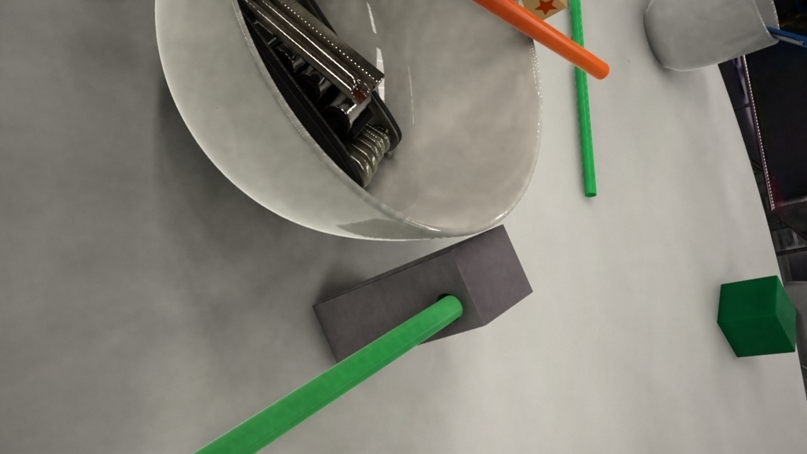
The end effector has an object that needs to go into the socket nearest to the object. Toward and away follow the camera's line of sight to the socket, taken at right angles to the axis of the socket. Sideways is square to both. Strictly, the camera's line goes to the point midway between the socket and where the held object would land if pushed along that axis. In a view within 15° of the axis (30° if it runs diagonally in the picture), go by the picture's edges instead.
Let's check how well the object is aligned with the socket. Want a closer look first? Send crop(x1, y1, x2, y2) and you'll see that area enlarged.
crop(400, 260, 510, 370)
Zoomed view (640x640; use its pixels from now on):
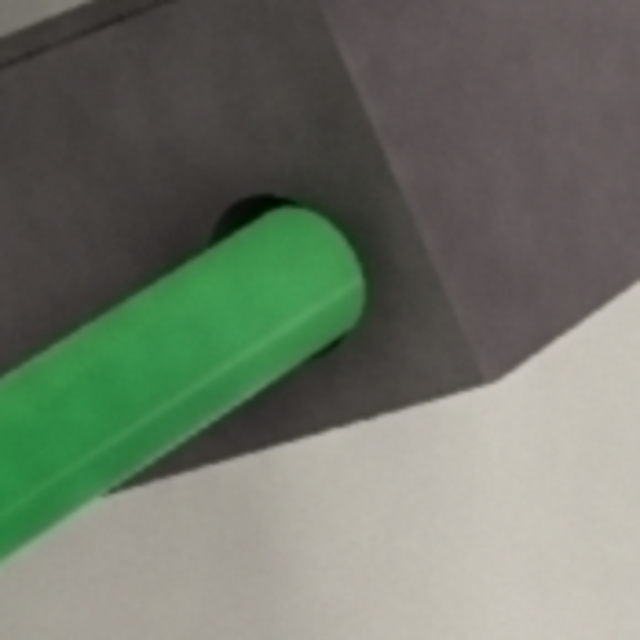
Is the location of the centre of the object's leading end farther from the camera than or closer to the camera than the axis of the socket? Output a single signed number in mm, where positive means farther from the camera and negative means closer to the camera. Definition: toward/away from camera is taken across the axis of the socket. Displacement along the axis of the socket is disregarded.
-2
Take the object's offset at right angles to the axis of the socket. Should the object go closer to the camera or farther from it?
Farther
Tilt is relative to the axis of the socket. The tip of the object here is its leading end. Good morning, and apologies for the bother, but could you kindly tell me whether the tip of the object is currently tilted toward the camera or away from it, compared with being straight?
Toward
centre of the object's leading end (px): (307, 272)
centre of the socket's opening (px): (280, 278)
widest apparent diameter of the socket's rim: 178 px
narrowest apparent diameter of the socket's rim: 133 px
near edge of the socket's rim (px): (338, 242)
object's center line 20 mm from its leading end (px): (84, 416)
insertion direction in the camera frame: [0.60, -0.25, 0.76]
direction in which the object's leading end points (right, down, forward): [0.65, -0.31, 0.69]
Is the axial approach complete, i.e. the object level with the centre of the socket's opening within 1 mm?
yes
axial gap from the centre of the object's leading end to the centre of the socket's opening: 1 mm
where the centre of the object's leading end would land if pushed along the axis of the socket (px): (313, 268)
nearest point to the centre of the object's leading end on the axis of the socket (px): (274, 281)
